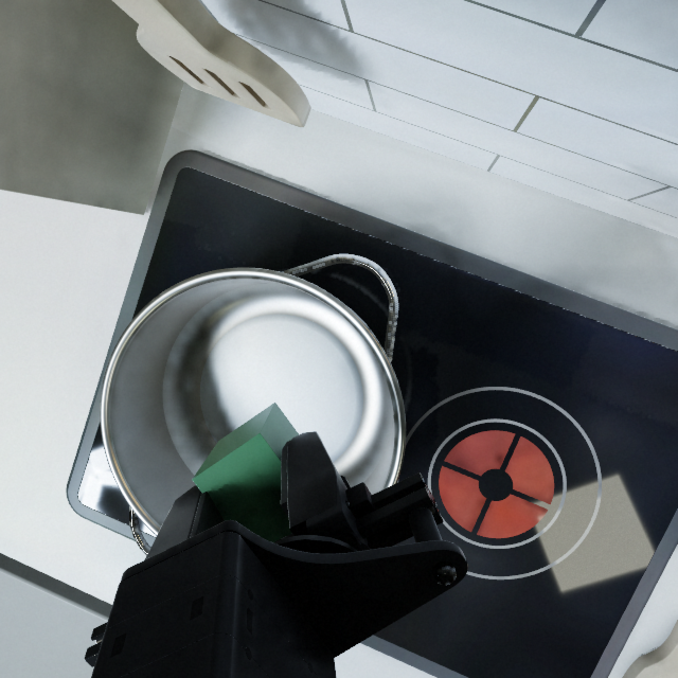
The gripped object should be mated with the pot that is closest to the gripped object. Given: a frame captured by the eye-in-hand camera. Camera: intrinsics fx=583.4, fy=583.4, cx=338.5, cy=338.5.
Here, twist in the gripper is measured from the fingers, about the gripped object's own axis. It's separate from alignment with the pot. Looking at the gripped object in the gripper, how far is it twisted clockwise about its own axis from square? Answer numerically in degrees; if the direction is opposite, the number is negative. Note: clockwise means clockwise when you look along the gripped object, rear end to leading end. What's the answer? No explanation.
-7.6

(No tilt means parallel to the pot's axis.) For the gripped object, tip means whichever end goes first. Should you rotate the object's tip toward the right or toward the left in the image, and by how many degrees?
Toward the right, 7.5°

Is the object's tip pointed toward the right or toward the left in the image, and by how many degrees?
Toward the left, 7.5°

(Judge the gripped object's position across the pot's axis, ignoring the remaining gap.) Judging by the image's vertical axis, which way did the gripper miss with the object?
Down

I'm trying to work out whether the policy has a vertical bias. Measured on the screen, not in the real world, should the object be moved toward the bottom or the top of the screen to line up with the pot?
Top

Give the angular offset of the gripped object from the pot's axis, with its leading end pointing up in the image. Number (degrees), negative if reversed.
1.3
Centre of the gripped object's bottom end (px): [277, 463]
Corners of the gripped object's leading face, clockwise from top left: [218, 441], [275, 401], [336, 485], [280, 522]
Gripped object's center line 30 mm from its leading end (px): [266, 497]
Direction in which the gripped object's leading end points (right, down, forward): [0.02, -0.15, 0.99]
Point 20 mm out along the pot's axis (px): [228, 442]
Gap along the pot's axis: 8 mm
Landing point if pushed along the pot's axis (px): [282, 456]
